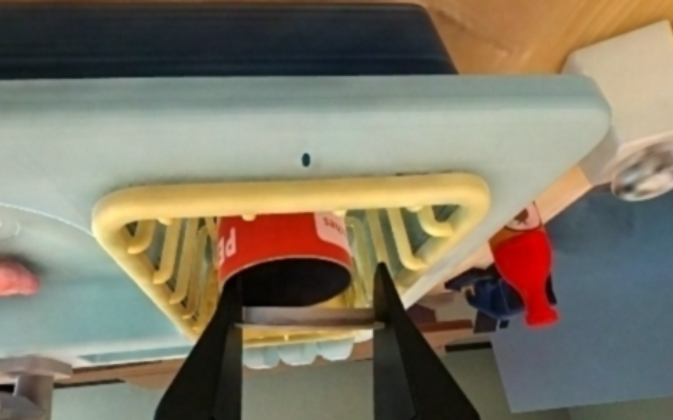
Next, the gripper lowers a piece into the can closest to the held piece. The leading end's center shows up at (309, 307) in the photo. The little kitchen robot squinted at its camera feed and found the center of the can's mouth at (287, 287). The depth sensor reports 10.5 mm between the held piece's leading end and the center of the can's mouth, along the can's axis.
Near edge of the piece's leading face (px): (308, 307)
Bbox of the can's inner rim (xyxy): [222, 257, 351, 308]
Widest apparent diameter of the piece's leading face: 130 px
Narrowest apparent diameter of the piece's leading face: 1 px
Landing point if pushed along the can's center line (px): (306, 285)
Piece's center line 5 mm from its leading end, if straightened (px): (310, 317)
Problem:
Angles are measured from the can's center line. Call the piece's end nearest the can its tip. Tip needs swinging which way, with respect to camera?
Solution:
Away from the camera.
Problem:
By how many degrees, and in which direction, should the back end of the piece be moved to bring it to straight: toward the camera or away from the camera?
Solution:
18°, toward the camera
